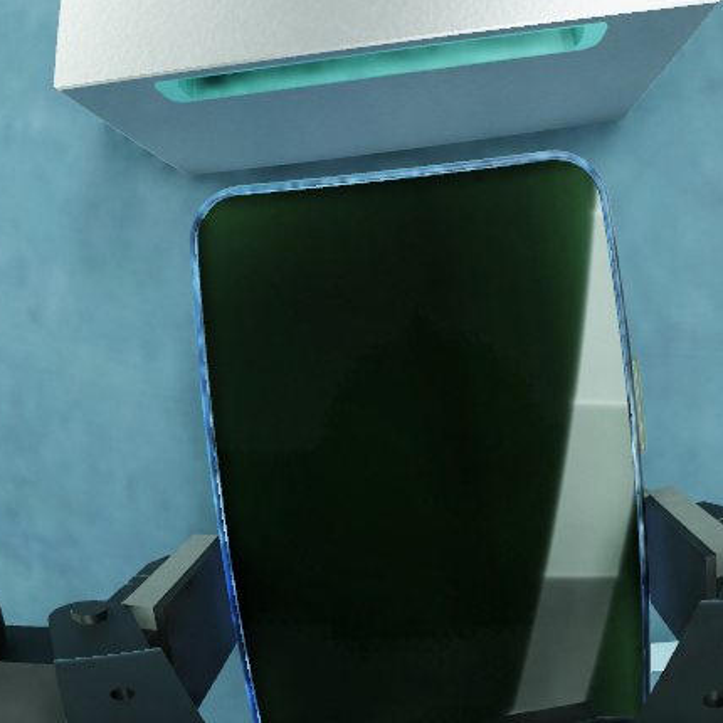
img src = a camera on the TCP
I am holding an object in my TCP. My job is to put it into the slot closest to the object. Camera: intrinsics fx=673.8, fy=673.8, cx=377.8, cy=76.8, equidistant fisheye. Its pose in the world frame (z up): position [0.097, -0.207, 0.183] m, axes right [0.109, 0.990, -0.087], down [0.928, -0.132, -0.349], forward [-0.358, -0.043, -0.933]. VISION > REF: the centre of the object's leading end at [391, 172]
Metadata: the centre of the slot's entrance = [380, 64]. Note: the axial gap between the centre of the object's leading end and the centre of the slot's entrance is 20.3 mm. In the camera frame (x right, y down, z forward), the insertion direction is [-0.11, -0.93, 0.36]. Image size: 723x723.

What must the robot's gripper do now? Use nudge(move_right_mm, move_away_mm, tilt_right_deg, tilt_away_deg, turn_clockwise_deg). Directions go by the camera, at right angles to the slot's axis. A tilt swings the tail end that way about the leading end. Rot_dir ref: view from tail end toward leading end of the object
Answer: nudge(0.4, -2.0, 0, -2, -1)
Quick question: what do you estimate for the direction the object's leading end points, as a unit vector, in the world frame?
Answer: [-1.00, 0.01, 0.03]
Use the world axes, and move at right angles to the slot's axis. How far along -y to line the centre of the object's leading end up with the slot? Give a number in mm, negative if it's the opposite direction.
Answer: -0.5
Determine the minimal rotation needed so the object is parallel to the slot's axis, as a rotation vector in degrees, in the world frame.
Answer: [0, -2, 0]
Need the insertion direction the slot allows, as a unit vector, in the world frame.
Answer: [-1.00, 0.00, 0.00]
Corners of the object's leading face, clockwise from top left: [207, 186], [574, 143], [564, 154], [222, 194]
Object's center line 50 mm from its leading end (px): [421, 446]
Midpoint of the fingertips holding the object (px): [437, 567]
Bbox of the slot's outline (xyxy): [173, 25, 587, 100]
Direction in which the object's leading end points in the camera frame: [-0.10, -0.94, 0.33]
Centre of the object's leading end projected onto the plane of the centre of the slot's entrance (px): [378, 68]
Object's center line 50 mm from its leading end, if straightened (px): [423, 448]
